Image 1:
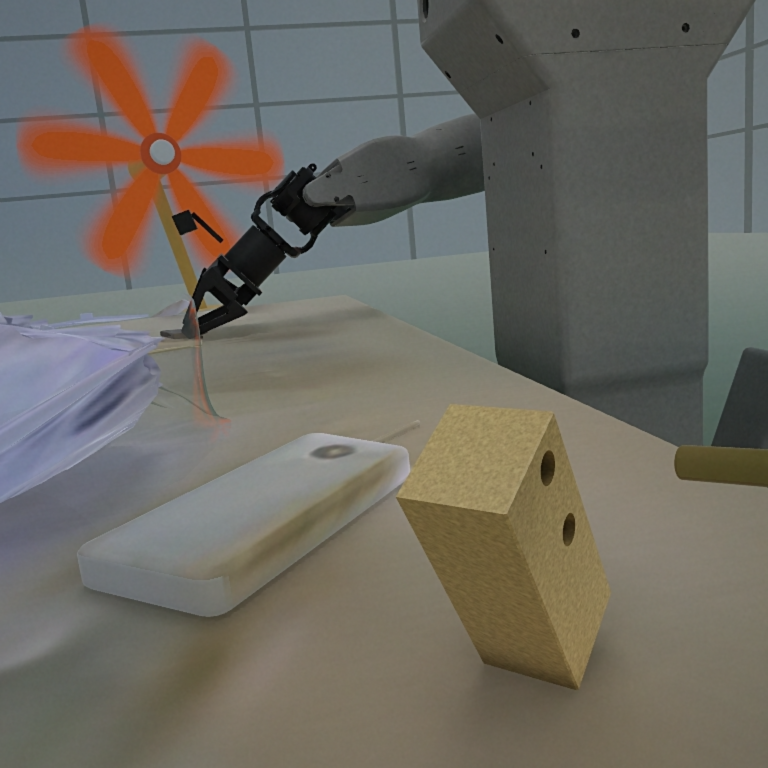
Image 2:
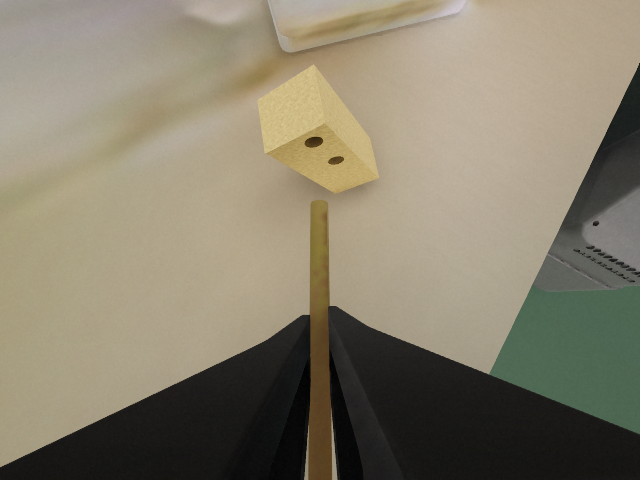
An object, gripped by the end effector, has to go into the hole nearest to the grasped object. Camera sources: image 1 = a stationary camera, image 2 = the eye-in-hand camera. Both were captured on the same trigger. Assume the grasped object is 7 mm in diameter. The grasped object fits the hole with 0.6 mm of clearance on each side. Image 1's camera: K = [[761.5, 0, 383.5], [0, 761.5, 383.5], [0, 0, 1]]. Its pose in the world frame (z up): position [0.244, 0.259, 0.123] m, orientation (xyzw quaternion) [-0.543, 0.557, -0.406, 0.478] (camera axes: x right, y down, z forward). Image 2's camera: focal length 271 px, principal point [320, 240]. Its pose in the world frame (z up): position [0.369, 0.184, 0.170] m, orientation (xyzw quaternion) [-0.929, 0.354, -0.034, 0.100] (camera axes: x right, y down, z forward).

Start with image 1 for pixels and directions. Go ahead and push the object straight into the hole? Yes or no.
No. Tilt the object's tail end 10.6° further from the camera, pivoting on its leading end. Move the object 4 mm toward the bottom of the picture and 4 mm further from the camera. Then slide it straight in.
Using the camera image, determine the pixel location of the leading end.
[681, 462]
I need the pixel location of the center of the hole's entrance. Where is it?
[547, 468]
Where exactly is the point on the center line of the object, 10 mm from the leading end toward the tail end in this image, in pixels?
[732, 465]
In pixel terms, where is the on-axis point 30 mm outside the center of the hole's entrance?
[686, 484]
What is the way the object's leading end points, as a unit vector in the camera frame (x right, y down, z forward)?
[-0.70, 0.01, 0.71]
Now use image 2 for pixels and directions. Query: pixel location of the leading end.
[319, 203]
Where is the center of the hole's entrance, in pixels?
[313, 142]
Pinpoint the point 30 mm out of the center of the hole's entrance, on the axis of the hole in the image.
[325, 207]
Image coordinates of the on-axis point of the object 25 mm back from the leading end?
[319, 267]
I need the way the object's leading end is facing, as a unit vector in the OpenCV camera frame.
[0.00, -0.95, 0.30]
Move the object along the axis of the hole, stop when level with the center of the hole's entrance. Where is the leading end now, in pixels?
[307, 135]
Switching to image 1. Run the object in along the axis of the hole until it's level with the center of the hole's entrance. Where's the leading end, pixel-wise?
[542, 448]
